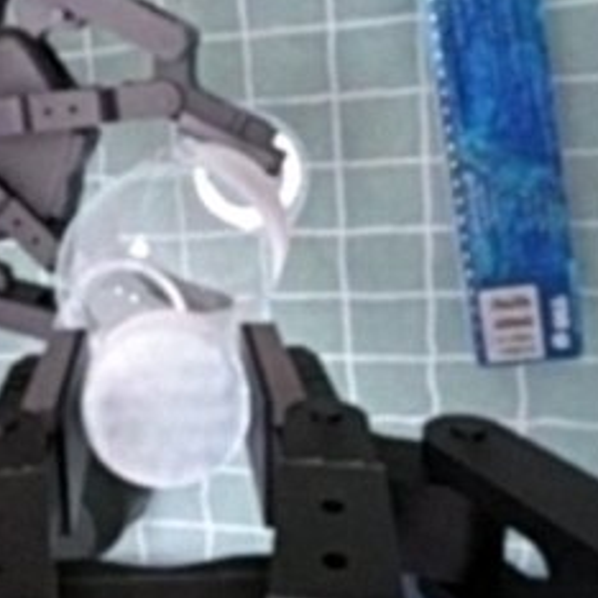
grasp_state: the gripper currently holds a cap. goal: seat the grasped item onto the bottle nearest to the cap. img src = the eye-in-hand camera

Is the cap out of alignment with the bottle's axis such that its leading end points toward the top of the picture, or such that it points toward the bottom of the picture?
down
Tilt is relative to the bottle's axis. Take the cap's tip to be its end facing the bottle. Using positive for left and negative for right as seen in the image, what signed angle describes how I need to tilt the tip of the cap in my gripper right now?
-15°
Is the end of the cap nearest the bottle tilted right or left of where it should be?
left
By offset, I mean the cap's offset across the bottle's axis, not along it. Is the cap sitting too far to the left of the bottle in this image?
No
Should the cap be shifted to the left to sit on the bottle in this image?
Yes
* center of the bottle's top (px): [107, 343]
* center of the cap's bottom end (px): [165, 383]
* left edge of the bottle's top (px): [52, 337]
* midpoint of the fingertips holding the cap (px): [166, 384]
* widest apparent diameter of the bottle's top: 118 px
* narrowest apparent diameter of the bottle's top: 103 px
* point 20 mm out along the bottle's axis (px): [75, 380]
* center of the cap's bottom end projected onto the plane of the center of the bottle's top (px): [187, 346]
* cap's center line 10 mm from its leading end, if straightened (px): [151, 406]
